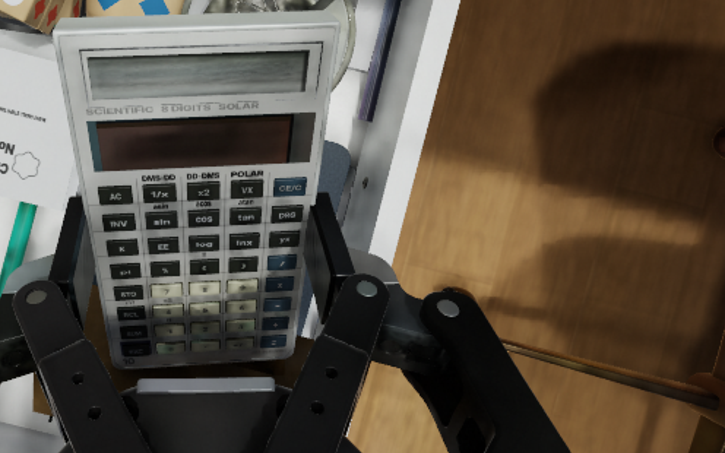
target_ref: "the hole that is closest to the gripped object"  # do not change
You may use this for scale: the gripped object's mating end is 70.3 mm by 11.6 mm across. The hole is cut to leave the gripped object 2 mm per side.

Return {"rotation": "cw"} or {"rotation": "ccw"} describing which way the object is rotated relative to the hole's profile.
{"rotation": "ccw"}
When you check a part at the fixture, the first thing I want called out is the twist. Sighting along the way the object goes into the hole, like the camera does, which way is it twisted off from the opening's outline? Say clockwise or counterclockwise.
counterclockwise
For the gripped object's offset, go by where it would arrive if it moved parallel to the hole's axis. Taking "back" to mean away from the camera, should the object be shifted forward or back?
back
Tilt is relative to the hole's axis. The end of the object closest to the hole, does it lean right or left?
It leans right.
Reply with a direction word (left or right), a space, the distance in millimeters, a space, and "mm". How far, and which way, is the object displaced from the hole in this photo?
right 3.0 mm
